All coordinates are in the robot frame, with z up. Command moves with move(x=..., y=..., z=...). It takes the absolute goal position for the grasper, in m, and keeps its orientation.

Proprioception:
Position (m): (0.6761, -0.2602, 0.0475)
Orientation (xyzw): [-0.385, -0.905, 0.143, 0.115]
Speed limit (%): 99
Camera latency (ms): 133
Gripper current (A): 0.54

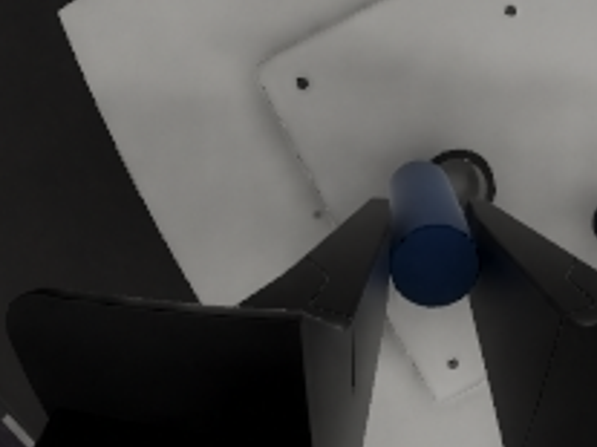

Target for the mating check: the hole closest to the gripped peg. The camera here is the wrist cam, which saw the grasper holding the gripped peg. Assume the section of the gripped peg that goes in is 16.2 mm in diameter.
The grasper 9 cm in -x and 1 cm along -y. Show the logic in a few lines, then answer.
Now at (0.6761, -0.2602, 0.0475)
Move by (-0.0900, -0.0100, 0.0000)
x: 0.6761 - 0.0900 = 0.5861
y: -0.2602 - 0.0100 = -0.2702
z: 0.0475 + 0.0000 = 0.0475
=> move(x=0.5861, y=-0.2702, z=0.0475)
